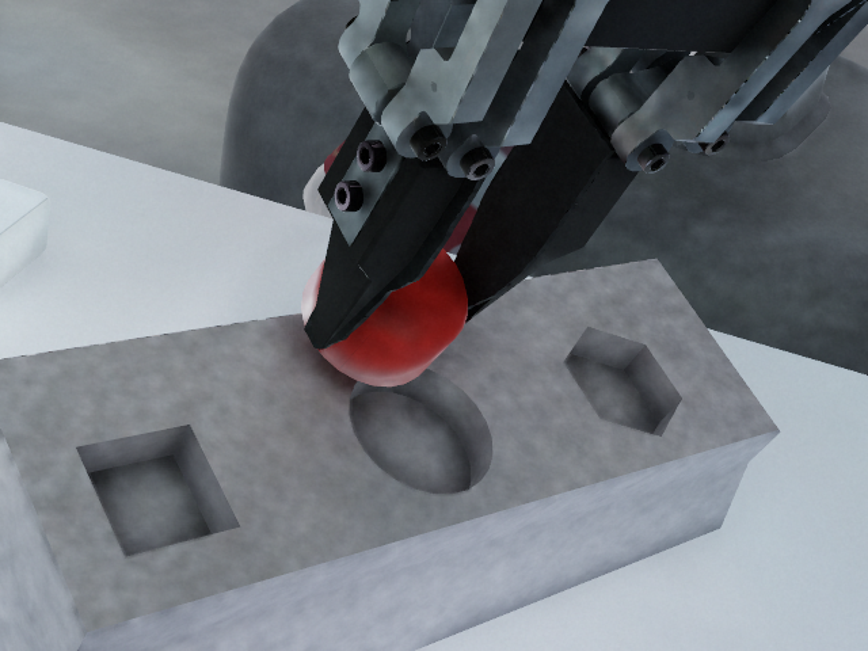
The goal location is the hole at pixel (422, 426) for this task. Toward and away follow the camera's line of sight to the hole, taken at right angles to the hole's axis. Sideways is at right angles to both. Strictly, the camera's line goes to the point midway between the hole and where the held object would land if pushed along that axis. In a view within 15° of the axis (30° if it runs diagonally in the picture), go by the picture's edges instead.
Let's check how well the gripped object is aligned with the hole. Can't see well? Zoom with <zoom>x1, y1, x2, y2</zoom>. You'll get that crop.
<zoom>180, 170, 620, 610</zoom>
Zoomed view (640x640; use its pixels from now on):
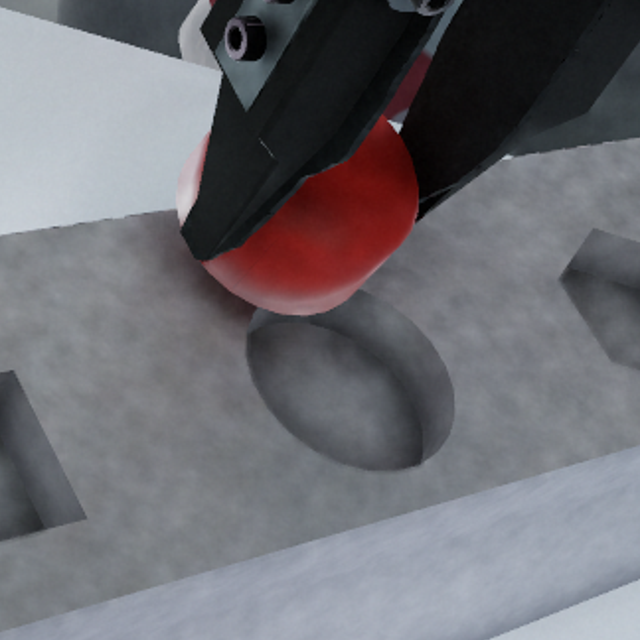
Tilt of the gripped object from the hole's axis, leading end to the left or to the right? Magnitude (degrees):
6 degrees left
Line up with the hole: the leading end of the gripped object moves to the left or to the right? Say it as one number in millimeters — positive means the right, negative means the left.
22
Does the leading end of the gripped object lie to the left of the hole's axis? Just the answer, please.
yes
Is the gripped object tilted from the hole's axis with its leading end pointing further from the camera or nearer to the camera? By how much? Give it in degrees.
5 degrees further
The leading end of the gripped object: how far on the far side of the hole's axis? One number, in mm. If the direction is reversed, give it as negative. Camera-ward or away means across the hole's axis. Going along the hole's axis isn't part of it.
10
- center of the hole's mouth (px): [352, 373]
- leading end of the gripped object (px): [273, 222]
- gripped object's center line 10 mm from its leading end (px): [305, 186]
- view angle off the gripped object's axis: 43 degrees
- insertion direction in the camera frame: [-0.43, 0.62, 0.66]
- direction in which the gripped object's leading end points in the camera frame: [-0.48, 0.51, 0.71]
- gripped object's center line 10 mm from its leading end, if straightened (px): [302, 178]
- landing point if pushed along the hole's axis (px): [257, 248]
